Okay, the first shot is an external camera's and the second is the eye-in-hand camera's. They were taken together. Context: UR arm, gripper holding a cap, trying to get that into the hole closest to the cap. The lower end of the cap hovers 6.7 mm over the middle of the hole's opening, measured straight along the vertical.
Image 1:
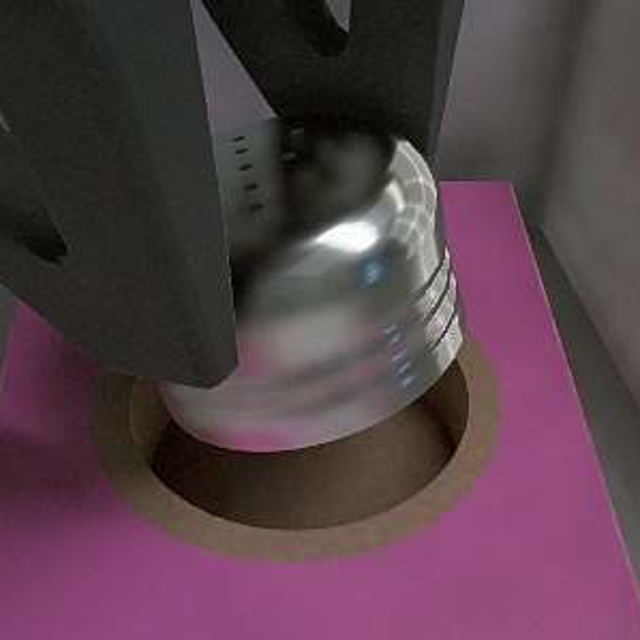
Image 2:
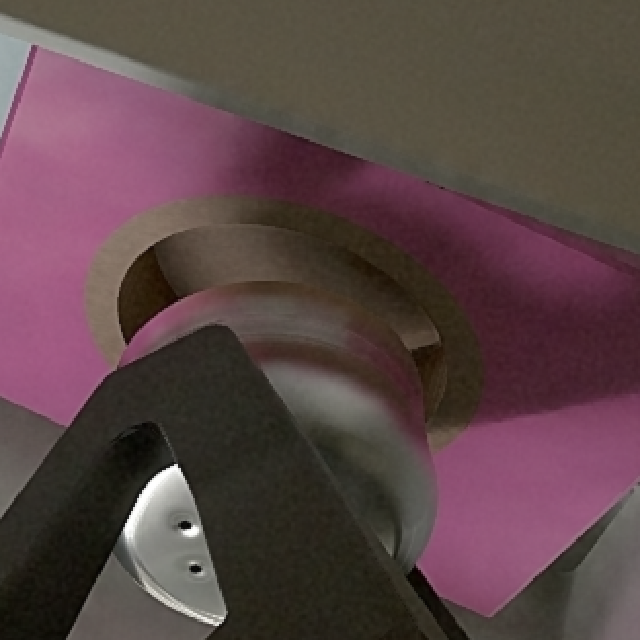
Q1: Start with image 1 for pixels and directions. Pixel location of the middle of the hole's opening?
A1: [305, 394]
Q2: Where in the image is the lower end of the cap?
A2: [316, 345]
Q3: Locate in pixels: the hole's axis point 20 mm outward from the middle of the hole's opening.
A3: [297, 256]
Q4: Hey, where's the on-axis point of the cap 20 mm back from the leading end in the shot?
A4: [251, 179]
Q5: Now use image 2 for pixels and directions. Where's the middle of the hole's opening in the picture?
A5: [277, 347]
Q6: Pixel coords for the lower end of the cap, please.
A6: [265, 404]
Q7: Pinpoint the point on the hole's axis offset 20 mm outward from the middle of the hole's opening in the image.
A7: [227, 489]
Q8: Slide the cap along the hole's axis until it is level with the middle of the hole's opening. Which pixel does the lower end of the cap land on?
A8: [282, 358]
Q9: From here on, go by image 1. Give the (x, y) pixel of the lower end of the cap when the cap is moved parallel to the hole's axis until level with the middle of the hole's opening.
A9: [318, 387]
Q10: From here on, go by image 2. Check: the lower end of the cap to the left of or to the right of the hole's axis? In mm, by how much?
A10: Right, 0.9 mm
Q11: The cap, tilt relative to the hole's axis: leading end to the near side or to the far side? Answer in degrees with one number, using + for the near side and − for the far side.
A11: -13.8
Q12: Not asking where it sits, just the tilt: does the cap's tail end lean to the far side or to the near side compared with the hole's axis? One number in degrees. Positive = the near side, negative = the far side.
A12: +13.8
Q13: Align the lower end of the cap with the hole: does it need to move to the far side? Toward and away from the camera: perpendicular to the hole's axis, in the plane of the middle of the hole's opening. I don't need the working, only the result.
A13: No
